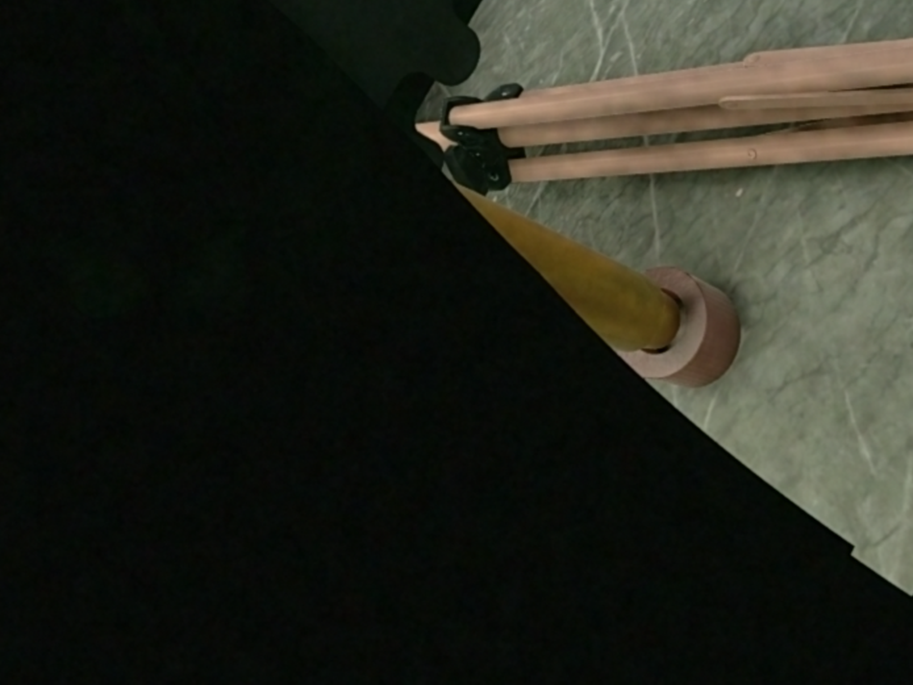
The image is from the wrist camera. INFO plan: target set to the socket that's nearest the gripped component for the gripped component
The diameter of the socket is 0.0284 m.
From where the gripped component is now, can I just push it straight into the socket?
No. Tilt the gripped component's back end 3° to the far side, pivoting on its leading end. Move the gripped component 1.7 mm to the far side. Then push it straight in.
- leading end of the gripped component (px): (656, 320)
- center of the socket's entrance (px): (656, 320)
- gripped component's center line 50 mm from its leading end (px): (589, 297)
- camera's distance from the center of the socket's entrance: 26.8 cm
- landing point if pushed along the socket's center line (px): (659, 322)
